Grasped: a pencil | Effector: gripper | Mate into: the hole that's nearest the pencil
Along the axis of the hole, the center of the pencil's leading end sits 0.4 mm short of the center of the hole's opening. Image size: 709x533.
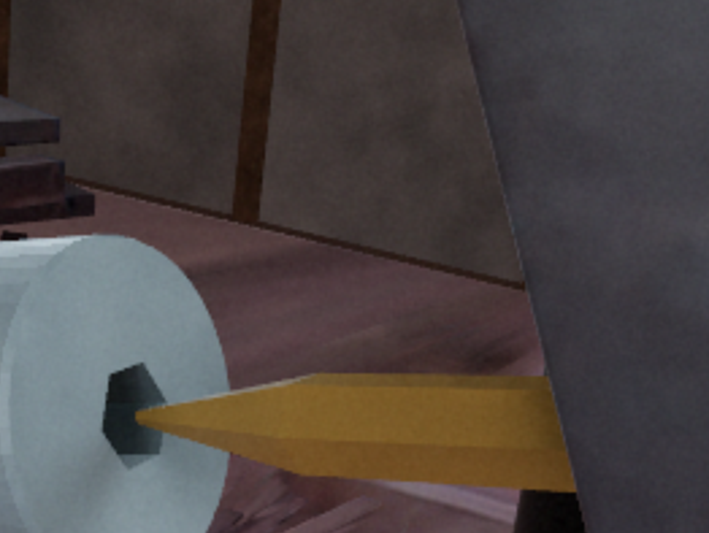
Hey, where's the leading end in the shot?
(140, 416)

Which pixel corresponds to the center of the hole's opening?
(135, 415)

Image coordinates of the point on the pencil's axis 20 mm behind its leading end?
(393, 426)

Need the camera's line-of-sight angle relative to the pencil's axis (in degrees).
45

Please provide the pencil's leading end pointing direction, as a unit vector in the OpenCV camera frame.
[-0.88, -0.05, 0.47]

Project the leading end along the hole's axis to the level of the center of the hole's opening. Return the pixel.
(135, 416)

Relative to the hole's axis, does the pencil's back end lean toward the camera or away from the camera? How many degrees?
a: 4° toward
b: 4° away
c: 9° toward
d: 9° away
c

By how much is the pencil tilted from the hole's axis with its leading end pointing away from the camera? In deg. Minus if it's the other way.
9

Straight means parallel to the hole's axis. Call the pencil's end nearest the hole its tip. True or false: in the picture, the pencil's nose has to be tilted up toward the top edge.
False
